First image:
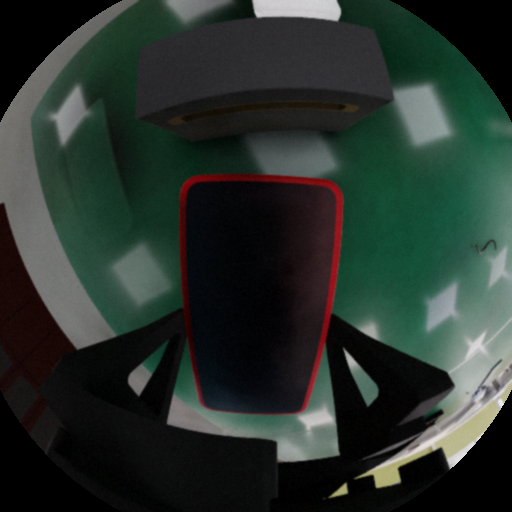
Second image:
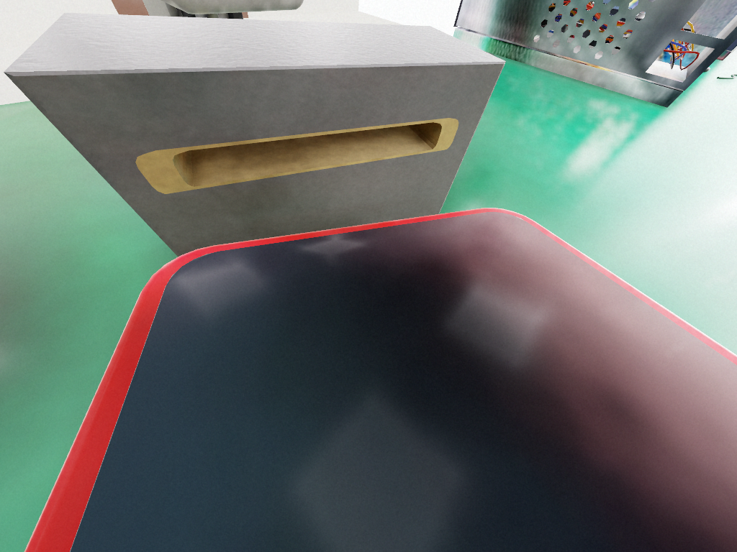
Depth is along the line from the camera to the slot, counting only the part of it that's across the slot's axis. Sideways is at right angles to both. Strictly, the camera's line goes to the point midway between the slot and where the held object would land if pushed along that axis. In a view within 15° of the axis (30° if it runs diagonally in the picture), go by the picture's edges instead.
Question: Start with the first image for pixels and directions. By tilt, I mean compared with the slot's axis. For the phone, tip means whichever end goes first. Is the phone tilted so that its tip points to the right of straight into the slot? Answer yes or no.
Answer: yes
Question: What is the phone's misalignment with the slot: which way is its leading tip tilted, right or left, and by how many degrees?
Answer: Right, 6 degrees
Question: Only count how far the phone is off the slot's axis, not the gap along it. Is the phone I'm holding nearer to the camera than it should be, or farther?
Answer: It's farther than it should be.
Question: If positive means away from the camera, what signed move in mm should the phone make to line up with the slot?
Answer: -1.6 mm
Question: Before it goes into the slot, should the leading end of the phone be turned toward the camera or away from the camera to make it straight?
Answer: toward
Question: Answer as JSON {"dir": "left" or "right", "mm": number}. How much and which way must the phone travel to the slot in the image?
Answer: {"dir": "right", "mm": 3.4}
